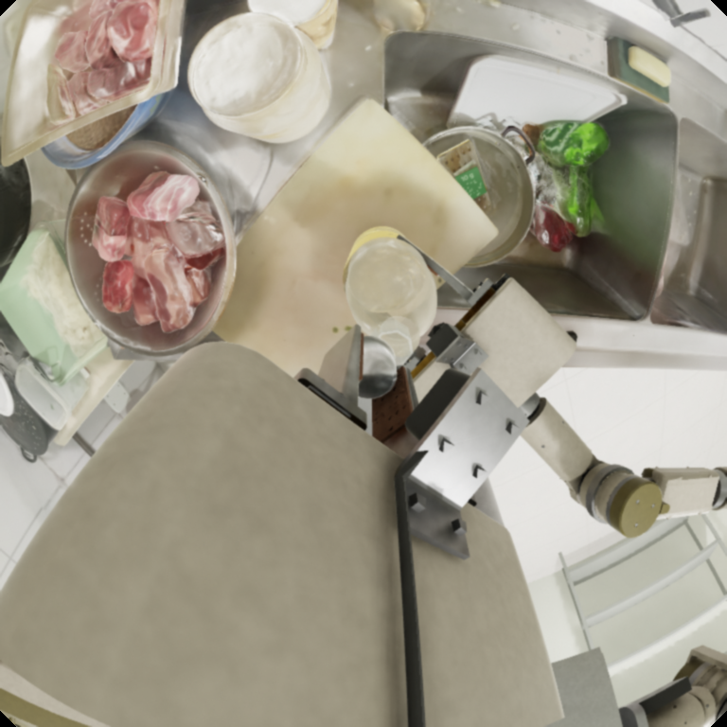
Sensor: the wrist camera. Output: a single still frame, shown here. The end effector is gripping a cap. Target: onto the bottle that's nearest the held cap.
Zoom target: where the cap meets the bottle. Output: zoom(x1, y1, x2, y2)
zoom(300, 260, 450, 410)
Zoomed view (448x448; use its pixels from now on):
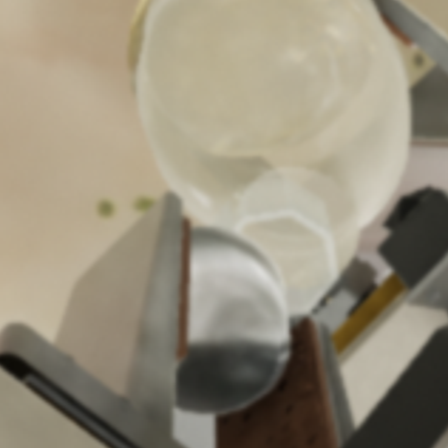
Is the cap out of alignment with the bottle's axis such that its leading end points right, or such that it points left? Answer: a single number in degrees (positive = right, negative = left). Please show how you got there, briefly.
Leading end at (206, 297)
20 mm back along its center line: (205, 351)
If it were straight, that would be at (207, 352)
The difference has a component of 1.7 px left
At about 5.71 px/mm, that's 1.7 / 5.71 = 0.3 mm
Its tail end leans asin(0.3 / 20) = 1° that way, so its leading end points right
=> +1
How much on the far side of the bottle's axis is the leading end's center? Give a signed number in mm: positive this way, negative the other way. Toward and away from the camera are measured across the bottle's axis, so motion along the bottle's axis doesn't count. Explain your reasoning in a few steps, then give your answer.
Leading end at (206, 297), bottle at (277, 267)
Gap along the axis ≈ 3.9 mm
Pushed straight on, it lands at (206, 287)
Its miss has a component of 15.3 px to the far side
Scale that way ≈ 4.56 px/mm
Offset = 15.3 / 4.56 = 3.4 mm
=> +3.4
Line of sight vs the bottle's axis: 27°
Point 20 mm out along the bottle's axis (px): (284, 318)
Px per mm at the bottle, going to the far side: 4.6
